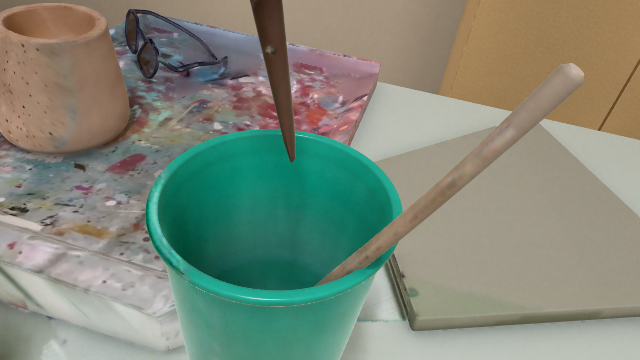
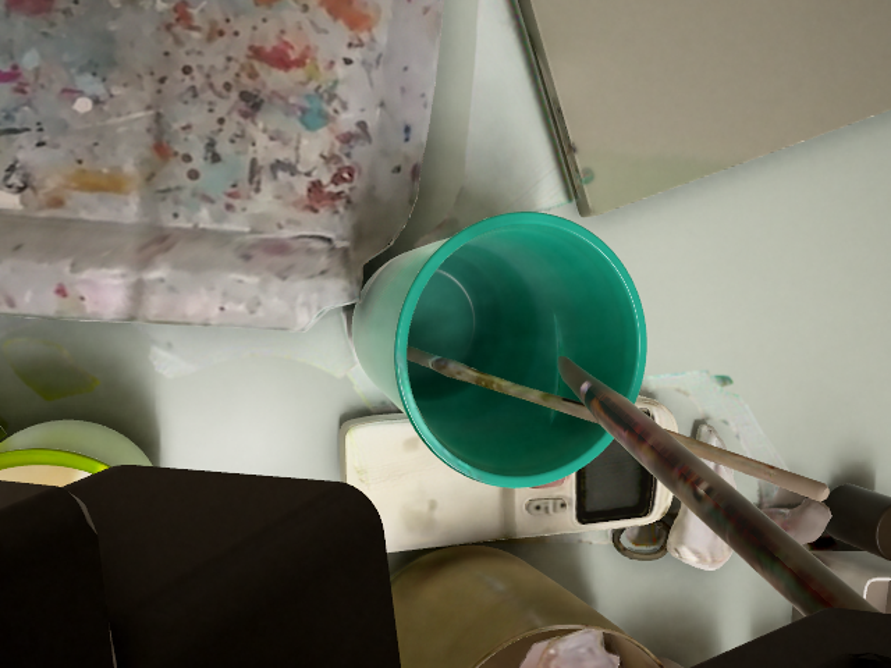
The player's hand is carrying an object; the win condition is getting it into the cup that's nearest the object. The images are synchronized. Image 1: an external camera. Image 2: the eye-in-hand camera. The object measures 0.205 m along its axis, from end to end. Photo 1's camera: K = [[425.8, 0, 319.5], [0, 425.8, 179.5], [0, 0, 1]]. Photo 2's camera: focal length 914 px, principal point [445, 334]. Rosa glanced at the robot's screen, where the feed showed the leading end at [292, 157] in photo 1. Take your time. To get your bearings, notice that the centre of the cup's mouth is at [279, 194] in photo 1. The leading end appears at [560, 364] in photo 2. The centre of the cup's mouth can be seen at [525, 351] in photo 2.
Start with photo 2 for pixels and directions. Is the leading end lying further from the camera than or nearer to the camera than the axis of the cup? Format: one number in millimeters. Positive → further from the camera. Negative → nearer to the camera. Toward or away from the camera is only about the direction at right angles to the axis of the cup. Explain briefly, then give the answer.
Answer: Photo 2: leading end at [560, 364], cup at [525, 351]
Photo 1: leading end at [292, 157], cup at [279, 194]
Let g be the gap along the axis, d the offset away from photo 2's camera, and s the offset downward in photo 2
s ≈ 1.2 mm
In photo 2 it looks 10.9 mm out along the axis: 0.37 g + 0.93 d - 0.01 s = 10.9
In photo 1 it looks 11.7 mm out along the axis: 0.77 g - 0.29 d - 0.56 s = 11.7
Solving: g = 17.8 mm, d = 4.6 mm
Final answer: 4.6
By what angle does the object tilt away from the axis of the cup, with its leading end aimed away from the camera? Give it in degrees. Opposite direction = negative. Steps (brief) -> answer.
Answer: Leading end at [560, 364]
50 mm back along its center line: [603, 402]
If it were straight, that would be at [641, 385]
The difference has a component of 30.2 px nearer to the camera
At about 3.64 px/mm, that's 30.2 / 3.64 = 8.3 mm
Its rear end leans asin(8.3 / 50) = 10° that way, so its leading end points further from the camera
Final answer: 10
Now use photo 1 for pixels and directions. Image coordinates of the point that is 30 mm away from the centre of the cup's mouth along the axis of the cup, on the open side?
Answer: [284, 117]
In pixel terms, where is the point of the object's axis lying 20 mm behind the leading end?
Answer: [283, 101]
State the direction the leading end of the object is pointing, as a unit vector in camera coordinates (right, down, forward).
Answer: [0.09, 0.76, 0.64]
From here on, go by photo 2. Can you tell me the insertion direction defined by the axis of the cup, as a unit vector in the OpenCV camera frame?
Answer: [-0.28, -0.07, 0.96]
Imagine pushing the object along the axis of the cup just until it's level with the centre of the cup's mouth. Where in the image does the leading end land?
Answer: [537, 358]
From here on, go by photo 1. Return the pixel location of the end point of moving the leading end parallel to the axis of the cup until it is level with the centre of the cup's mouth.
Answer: [288, 200]
